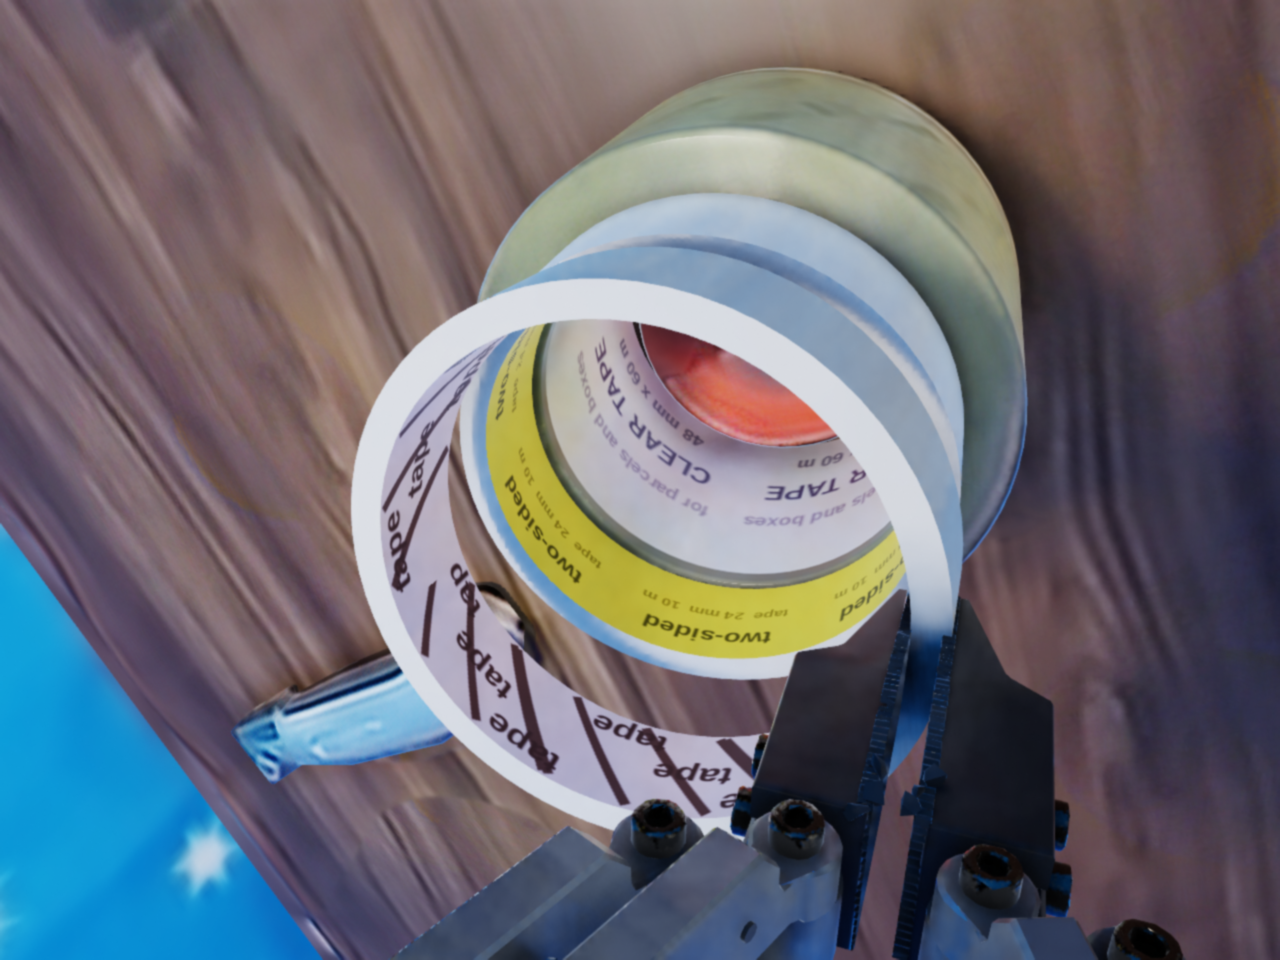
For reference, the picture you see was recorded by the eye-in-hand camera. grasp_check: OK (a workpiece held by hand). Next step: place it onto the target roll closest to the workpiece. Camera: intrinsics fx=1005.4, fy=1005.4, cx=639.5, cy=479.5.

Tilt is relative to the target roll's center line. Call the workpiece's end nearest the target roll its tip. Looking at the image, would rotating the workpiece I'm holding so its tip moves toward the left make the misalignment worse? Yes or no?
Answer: No
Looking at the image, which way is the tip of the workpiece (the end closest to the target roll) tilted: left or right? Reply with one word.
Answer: right
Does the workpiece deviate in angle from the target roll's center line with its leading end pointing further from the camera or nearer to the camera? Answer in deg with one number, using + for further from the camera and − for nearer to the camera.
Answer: +5
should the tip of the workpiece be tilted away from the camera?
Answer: no
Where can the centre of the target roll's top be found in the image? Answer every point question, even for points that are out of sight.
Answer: (693, 483)
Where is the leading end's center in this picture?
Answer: (668, 530)
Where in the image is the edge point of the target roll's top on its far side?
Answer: (614, 650)
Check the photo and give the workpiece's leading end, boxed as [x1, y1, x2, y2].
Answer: [421, 247, 963, 760]
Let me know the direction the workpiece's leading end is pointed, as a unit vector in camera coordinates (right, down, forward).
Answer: [0.34, -0.39, 0.86]
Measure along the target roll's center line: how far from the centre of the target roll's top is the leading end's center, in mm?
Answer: 17.5 mm
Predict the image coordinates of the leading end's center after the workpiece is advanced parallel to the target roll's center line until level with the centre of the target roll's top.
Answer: (693, 478)
